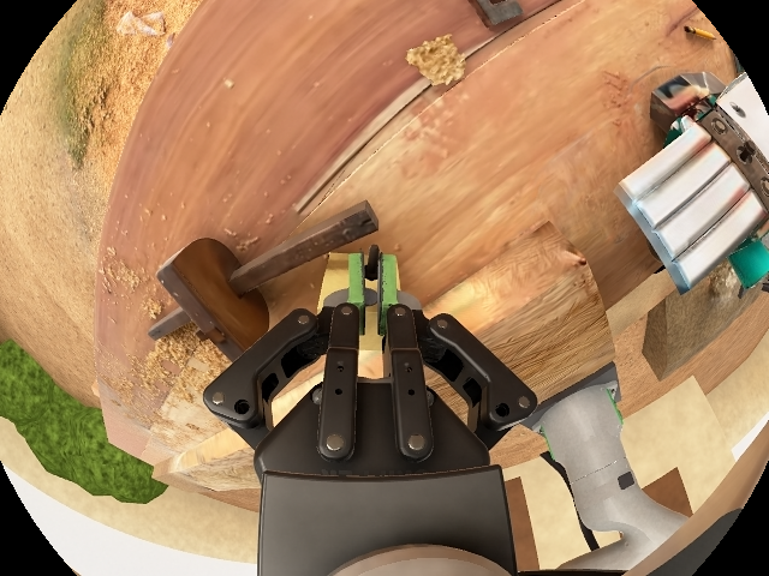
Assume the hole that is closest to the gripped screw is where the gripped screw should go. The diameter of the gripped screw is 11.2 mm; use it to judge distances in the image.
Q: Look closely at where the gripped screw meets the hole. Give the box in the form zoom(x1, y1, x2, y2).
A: zoom(310, 200, 440, 330)
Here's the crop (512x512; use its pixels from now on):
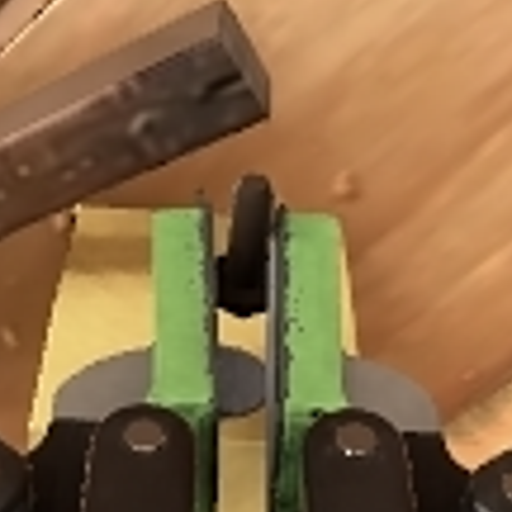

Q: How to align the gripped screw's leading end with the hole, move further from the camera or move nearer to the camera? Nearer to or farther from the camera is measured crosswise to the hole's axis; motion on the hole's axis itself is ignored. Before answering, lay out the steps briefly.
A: Leading end at (242, 299), hole at (216, 380)
Gap along the axis ≈ 19.7 mm
Pushed straight in, it lands at (231, 400)
Its miss has a component of 18.0 px nearer to the camera
Scale that way ≈ 4.18 px/mm
Offset = 18.0 / 4.18 = 4.3 mm
Final answer: further

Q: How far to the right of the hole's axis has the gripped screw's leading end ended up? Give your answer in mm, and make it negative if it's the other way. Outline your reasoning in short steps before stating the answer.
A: Leading end at (242, 299), hole at (216, 380)
Gap along the axis ≈ 19.7 mm
Pushed straight in, it lands at (231, 400)
Its miss has a component of 16.8 px to the right
Scale that way ≈ 6.35 px/mm
Offset = 16.8 / 6.35 = 2.6 mm
Final answer: 2.6

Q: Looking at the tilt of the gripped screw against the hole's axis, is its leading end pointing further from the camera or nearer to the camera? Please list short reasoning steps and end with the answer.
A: If it were straight, the gripped screw would be seen about 53° from end-on
It's seen about 44° from end-on
Its back end leans 53 - 44 = 9° nearer to the camera, so its leading end points further from the camera
Final answer: further
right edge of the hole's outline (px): (268, 385)
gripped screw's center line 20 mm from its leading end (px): (254, 195)
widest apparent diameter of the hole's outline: 103 px
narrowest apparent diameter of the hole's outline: 68 px
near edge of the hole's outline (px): (212, 415)
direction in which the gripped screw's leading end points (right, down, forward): [-0.11, 0.66, 0.75]
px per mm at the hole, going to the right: 6.3
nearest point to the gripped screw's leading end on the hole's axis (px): (225, 280)
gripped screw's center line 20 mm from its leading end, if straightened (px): (255, 181)
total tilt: 10°
